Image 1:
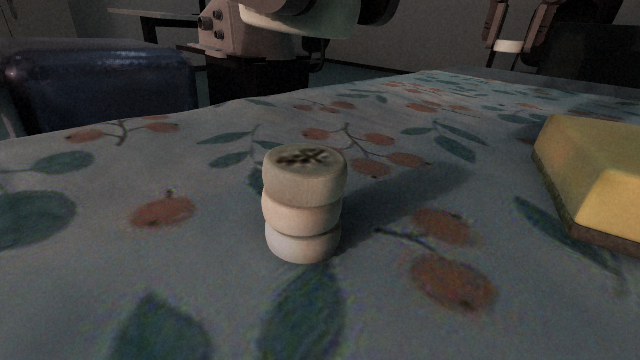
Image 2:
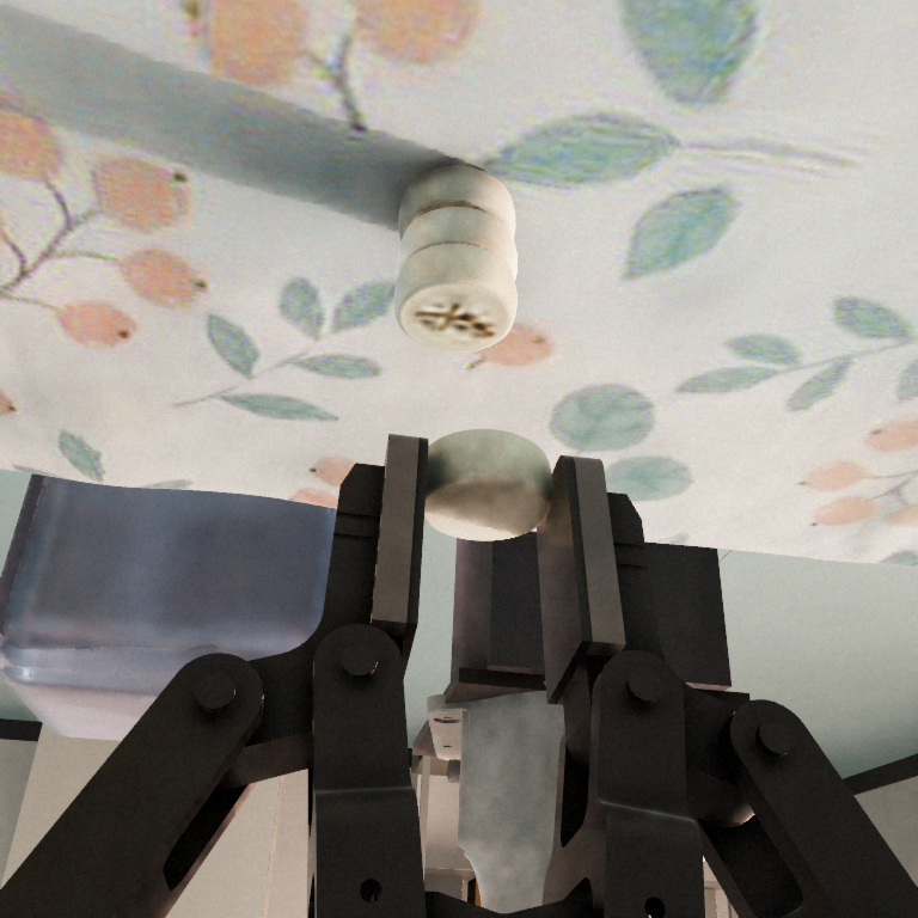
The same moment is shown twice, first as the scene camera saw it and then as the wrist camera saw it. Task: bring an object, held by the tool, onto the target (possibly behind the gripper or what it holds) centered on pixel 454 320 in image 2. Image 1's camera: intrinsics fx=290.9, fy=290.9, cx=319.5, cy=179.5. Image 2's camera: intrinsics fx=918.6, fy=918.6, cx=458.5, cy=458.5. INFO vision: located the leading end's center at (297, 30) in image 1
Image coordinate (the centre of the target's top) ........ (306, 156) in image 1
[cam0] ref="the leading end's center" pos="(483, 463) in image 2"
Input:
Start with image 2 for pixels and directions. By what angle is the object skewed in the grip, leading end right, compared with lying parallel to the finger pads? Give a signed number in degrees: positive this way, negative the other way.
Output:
0
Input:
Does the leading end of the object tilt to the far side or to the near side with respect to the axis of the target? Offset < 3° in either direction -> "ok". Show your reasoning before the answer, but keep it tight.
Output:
If it were straight, the object would be seen about 61° from end-on
It's seen about 57° from end-on
Its rear end leans 61 - 57 = 4° to the near side, so its leading end points to the far side
Final answer: Far side
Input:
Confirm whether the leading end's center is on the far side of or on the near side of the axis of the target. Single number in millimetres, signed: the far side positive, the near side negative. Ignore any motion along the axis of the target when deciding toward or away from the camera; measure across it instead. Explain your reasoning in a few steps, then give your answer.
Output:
Image 2: leading end at (483, 463), target at (454, 320)
Image 1: leading end at (297, 30), target at (306, 156)
Let g be the gap along the axis, d the offset away from image 2's camera, and s the offset to the right in image 2
s ≈ 6.7 mm
In image 2 it looks 25.6 mm out along the axis: 0.79 g + 0.61 d - 0.01 s = 25.6
In image 1 it looks -3.5 mm across the axis (right is positive): -0.87 d - 0.49 s = -3.5
Solving: g = 32.3 mm, d = 0.2 mm
Final answer: 0.2
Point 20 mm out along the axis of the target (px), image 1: (310, 84)
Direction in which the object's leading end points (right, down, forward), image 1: [-0.14, 0.85, 0.51]
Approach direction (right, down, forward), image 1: [-0.08, 0.88, 0.47]
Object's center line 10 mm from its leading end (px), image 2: (483, 510)
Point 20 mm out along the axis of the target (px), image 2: (450, 404)
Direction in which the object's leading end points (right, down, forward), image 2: [0.03, -0.83, 0.55]
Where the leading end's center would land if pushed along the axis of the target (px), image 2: (488, 322)
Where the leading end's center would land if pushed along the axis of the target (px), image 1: (292, 164)
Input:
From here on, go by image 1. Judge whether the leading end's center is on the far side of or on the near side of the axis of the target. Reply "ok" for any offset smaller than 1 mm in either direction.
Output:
Near side
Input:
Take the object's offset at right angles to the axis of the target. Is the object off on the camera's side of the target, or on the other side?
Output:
the camera's side
